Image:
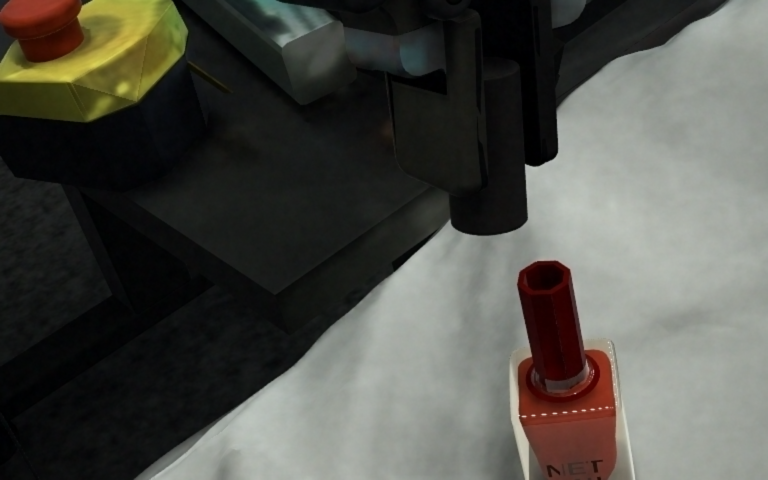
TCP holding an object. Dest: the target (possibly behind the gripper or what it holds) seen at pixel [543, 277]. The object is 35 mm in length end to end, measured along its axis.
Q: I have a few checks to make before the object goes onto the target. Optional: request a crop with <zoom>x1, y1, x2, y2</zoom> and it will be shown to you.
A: <zoom>400, 180, 650, 430</zoom>
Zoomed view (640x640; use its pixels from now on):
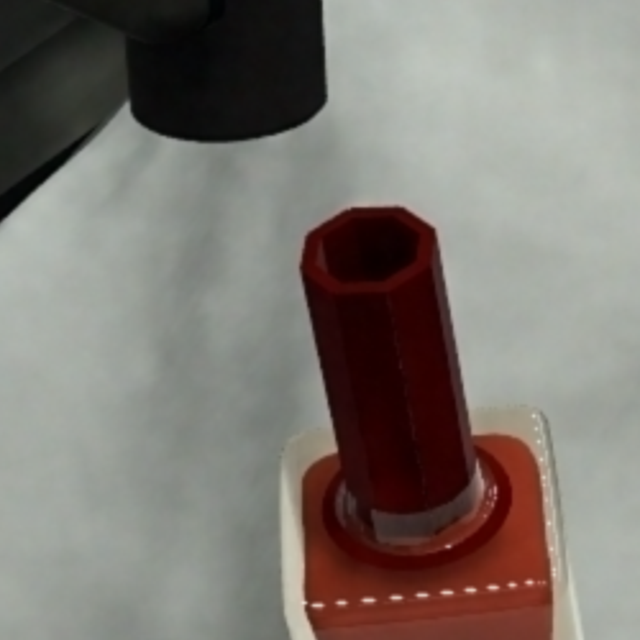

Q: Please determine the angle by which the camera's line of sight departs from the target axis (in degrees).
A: 50°

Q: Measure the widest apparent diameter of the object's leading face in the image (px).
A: 197 px

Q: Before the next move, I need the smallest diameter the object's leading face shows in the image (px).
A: 76 px

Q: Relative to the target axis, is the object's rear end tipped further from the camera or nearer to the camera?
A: Further

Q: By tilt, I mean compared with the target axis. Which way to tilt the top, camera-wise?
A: Toward the camera.

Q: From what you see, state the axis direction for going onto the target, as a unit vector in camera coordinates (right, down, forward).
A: [0.22, 0.78, 0.59]

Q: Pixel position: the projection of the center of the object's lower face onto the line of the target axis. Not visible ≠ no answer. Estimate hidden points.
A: [330, 52]

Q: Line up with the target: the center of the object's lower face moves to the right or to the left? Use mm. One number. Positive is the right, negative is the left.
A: +9.4

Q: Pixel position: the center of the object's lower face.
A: [228, 104]

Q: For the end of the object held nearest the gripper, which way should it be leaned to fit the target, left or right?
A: left

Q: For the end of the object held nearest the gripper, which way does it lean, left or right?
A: right

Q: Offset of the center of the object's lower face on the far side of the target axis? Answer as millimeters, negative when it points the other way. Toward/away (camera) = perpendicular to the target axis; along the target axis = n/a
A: -4.3

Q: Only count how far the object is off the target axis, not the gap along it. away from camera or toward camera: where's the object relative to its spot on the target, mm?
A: toward camera, 4.3 mm

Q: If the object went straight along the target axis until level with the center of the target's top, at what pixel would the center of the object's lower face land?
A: [271, 299]

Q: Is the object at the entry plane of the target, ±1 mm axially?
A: No

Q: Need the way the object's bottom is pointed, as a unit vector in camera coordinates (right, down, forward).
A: [0.10, 0.91, 0.40]

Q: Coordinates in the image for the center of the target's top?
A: [367, 249]

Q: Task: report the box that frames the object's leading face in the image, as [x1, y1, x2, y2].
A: [130, 66, 326, 144]

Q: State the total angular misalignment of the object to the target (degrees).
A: 15°
